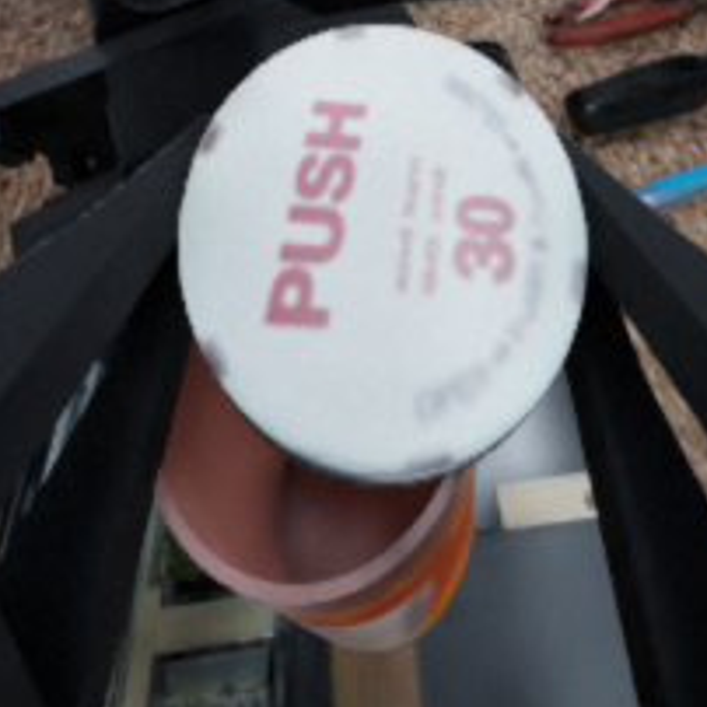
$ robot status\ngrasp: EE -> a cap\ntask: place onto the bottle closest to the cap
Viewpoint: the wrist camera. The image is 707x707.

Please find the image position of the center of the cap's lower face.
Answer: [379, 225]

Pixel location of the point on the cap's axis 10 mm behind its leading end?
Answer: [380, 206]

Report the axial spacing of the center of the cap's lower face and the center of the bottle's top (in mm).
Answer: 8.6 mm

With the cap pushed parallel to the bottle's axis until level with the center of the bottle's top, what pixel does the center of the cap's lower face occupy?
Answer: [384, 250]

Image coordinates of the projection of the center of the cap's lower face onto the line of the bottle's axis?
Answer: [300, 325]

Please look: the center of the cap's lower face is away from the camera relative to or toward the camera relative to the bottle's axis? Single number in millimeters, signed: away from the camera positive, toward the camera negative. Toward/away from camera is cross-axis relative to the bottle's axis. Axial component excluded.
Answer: +9.0

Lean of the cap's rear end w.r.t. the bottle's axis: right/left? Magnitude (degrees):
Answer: right, 1°

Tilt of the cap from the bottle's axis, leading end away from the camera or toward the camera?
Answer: away
